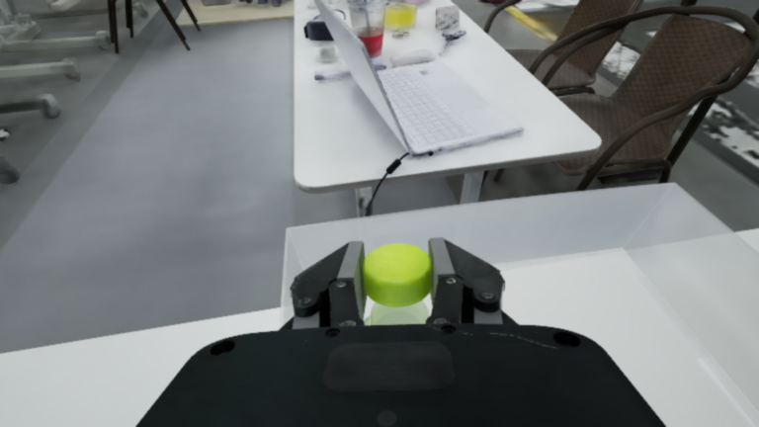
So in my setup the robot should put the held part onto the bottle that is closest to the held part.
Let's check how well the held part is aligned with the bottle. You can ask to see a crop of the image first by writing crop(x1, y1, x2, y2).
crop(340, 220, 510, 390)
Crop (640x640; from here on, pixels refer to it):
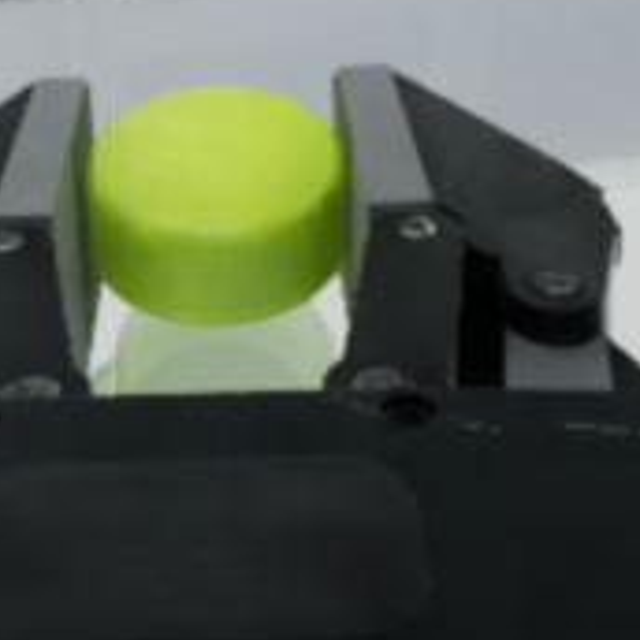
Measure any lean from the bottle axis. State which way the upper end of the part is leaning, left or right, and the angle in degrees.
Left, 4 degrees
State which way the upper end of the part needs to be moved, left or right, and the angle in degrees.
Right, 4 degrees
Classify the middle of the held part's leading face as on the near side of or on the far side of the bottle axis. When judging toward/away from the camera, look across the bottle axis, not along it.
far side
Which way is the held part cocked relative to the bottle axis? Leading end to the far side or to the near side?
near side
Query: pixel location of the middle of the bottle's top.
(226,357)
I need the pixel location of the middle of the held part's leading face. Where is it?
(218,237)
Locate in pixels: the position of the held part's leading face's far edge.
(222,161)
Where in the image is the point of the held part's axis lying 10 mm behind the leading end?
(214,167)
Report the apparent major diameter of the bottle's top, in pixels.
223
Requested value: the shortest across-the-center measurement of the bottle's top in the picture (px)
197
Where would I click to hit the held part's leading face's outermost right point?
(347,235)
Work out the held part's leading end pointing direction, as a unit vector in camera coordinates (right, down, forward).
[0.07, 0.88, 0.47]
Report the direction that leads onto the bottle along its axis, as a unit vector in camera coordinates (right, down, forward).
[0.02, 0.73, 0.69]
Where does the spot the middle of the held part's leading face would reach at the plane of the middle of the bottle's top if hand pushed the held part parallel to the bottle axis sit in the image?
(217,275)
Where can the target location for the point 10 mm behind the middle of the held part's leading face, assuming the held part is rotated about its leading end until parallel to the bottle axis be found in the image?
(219,183)
